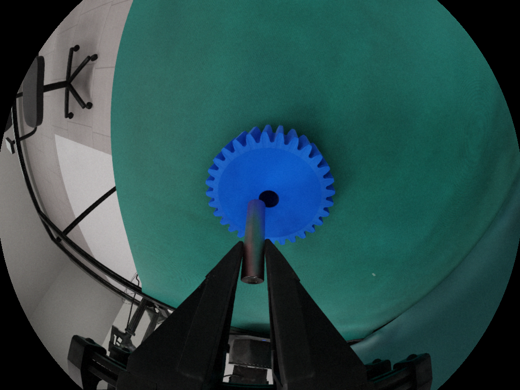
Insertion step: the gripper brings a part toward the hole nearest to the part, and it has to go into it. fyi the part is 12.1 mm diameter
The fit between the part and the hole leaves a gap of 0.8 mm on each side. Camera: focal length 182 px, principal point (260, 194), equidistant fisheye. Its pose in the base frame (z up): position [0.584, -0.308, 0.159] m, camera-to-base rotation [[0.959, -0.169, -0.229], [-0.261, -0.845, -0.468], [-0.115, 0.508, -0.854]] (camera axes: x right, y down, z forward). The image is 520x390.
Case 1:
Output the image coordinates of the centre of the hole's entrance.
(268, 199)

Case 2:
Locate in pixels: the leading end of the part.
(256, 204)

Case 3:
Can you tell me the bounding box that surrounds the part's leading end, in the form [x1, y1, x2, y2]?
[247, 198, 265, 210]

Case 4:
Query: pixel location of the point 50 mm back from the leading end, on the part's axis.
(252, 275)

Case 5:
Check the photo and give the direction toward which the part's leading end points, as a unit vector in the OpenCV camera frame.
[0.03, -0.70, 0.72]

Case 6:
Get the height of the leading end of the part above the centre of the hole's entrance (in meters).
0.010 m

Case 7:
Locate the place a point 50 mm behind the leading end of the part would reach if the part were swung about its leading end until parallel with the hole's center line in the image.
(242, 263)

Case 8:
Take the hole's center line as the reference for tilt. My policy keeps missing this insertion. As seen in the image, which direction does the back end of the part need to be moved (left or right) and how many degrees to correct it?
Left, 7 degrees

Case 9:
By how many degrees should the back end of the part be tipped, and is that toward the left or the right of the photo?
7°, toward the left.

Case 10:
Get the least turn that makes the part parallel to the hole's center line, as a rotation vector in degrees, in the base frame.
[-14, -1, 0]

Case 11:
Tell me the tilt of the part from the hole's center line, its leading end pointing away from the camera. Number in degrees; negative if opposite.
-13

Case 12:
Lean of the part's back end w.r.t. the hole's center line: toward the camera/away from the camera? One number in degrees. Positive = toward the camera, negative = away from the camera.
-13

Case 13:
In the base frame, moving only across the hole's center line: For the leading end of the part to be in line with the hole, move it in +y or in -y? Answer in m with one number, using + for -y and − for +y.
0.003

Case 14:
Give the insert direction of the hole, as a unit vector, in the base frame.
[0.00, 0.00, -1.00]

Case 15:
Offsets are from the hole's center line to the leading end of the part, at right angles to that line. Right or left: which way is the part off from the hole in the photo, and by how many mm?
Left, 8 mm

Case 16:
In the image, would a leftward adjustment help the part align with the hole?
No
